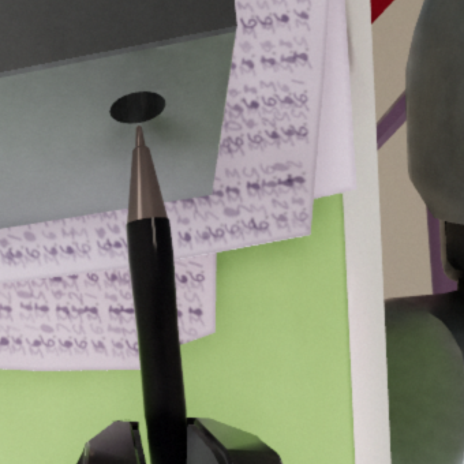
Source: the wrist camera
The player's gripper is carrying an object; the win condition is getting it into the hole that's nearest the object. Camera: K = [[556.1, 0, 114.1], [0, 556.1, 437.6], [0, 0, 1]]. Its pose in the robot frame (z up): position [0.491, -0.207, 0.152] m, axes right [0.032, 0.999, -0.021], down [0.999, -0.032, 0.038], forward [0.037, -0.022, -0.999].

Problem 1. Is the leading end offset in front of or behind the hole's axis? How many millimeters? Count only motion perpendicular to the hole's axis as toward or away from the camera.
behind, 2.3 mm

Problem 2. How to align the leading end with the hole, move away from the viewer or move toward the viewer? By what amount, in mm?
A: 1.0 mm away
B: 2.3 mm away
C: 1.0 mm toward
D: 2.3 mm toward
D

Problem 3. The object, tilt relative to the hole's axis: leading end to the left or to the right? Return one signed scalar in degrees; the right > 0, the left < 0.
1

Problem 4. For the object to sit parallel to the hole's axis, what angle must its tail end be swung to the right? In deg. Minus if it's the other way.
1

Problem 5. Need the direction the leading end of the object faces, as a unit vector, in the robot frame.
[-0.99, -0.07, 0.14]

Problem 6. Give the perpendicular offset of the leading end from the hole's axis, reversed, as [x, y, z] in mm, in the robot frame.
[0.0, 0.0, 2.3]

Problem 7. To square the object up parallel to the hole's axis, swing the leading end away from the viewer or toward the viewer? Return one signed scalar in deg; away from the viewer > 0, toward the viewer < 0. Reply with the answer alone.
8
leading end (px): (138, 125)
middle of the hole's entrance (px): (137, 108)
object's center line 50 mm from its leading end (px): (165, 412)
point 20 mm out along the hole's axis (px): (151, 228)
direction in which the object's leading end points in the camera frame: [-0.11, -0.98, -0.17]
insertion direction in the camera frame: [-0.11, -0.99, -0.04]
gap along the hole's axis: 1.6 mm
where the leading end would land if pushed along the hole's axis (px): (137, 115)
